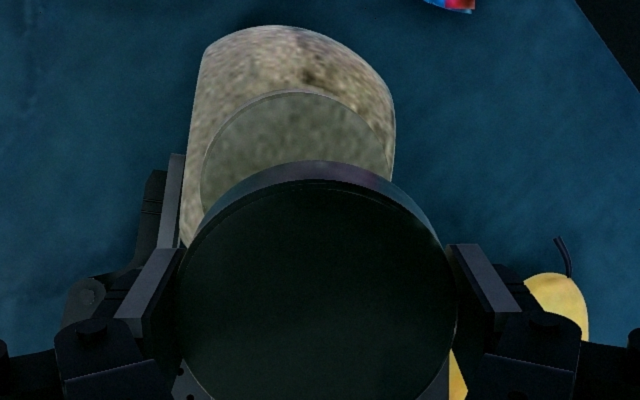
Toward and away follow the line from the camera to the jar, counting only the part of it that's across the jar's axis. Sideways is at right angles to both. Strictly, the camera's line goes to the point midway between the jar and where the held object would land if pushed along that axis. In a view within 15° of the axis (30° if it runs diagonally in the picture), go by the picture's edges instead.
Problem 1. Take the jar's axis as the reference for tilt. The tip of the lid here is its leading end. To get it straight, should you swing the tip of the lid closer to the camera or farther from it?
farther

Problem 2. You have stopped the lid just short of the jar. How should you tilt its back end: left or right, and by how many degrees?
Right, 8°

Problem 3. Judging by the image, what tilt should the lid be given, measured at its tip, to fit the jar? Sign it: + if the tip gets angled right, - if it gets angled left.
-8°

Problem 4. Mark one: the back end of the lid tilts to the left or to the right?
left

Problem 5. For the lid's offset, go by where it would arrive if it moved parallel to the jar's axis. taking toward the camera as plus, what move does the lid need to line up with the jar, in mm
+13.9 mm

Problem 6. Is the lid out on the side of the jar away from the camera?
Yes
